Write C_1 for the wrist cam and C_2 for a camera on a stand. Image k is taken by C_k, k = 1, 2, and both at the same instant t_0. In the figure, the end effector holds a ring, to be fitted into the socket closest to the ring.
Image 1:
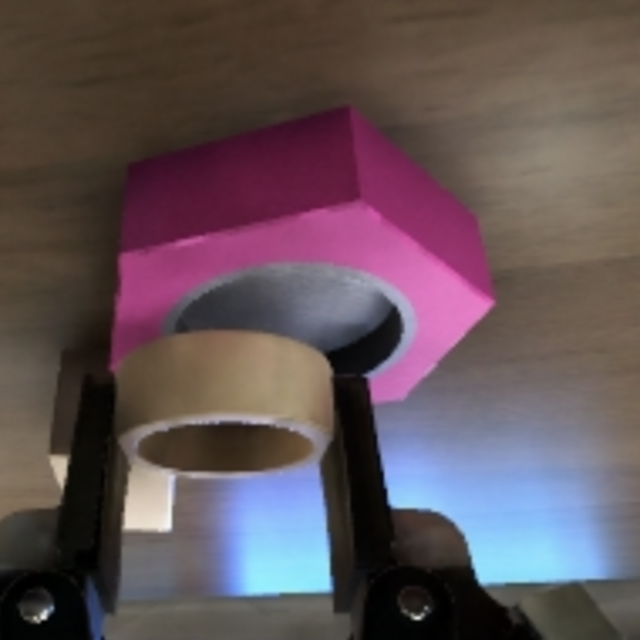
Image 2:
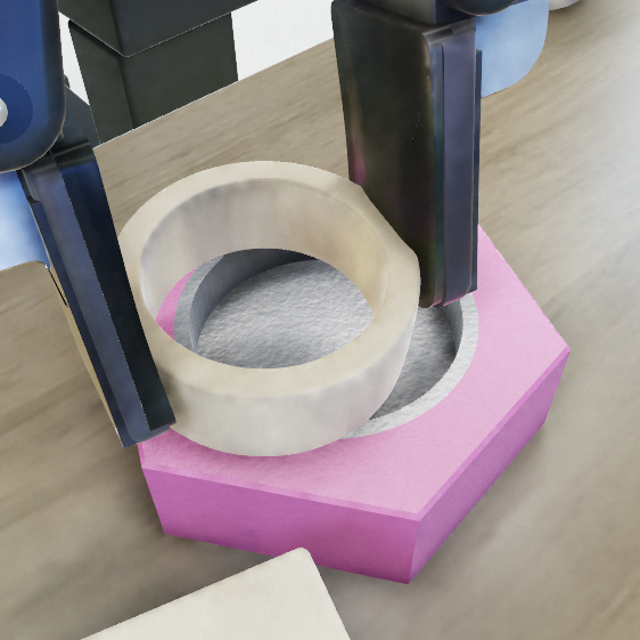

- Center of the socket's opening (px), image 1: [286, 341]
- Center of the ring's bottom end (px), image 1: [223, 376]
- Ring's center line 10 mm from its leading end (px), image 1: [224, 426]
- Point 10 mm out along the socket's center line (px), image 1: [289, 388]
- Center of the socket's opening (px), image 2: [324, 311]
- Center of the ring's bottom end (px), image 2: [265, 331]
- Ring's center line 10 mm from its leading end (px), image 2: [264, 287]
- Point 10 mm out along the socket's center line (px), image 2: [324, 266]
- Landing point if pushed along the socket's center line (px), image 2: [267, 355]
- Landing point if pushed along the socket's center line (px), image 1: [223, 351]
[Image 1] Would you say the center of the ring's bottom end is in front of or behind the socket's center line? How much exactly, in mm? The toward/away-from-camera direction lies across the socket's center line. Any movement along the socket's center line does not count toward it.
Behind, 2.9 mm
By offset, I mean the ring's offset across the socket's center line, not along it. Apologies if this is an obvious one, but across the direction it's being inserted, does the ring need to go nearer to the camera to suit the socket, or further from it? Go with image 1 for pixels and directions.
nearer
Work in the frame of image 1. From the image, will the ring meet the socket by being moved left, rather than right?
No
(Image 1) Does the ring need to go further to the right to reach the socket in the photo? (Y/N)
Y
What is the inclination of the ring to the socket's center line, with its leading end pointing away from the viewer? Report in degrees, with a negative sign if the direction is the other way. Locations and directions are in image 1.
-6.0
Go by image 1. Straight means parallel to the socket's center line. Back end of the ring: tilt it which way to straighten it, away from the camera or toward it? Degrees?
Toward the camera, 6.0°
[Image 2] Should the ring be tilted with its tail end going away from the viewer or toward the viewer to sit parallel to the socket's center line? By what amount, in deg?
Away, 5.1°
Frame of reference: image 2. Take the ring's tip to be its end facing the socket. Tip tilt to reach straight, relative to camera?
5.1° toward the camera.
